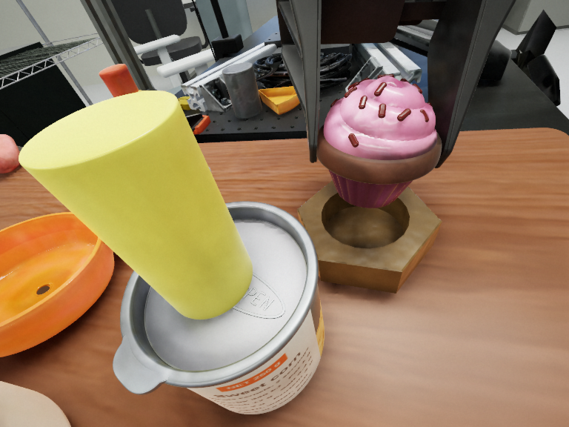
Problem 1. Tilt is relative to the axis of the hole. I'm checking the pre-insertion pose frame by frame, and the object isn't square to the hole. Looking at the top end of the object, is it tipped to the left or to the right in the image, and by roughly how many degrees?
To the right, about 5°
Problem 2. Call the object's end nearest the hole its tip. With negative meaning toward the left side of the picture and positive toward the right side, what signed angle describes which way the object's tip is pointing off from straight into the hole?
-5°
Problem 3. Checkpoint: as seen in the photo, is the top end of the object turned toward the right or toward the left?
right
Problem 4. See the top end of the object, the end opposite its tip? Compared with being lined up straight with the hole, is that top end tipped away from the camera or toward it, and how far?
Away from the camera, 5 degrees.
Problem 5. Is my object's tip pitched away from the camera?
No.
